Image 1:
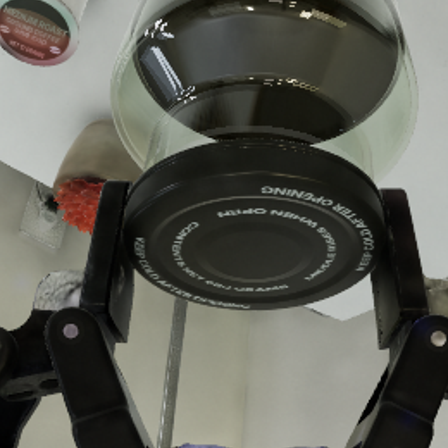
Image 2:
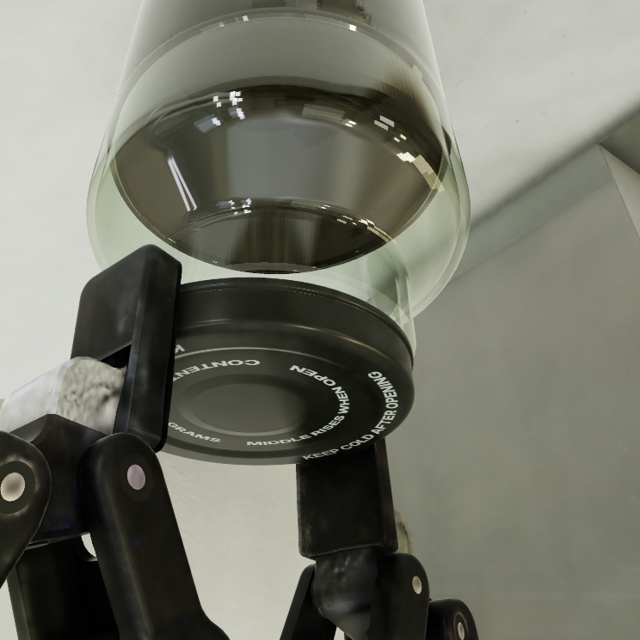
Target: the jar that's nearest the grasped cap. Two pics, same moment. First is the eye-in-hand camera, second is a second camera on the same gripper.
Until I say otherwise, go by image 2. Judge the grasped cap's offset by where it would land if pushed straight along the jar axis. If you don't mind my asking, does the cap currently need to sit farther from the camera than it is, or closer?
closer

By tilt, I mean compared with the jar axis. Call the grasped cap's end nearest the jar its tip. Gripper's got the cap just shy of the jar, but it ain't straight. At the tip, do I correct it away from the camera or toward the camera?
Away

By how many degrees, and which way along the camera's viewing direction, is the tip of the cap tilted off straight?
3° toward the camera

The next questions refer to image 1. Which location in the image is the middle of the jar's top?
(256, 206)

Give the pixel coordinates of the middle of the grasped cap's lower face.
(254, 224)

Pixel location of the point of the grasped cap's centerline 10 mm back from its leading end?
(254, 257)

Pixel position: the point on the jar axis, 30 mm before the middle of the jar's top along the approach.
(249, 314)

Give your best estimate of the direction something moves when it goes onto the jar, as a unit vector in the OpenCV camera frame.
[0.06, -0.73, 0.68]

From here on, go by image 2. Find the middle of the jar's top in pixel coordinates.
(268, 353)

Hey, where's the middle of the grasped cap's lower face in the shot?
(249, 368)

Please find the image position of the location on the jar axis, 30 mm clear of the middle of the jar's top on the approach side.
(264, 490)

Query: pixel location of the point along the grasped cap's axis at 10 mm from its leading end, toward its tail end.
(248, 411)

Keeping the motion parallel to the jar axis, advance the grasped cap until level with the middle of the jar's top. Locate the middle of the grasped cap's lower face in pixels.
(249, 359)

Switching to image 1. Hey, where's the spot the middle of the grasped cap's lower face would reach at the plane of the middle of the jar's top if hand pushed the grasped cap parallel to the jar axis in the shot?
(254, 217)
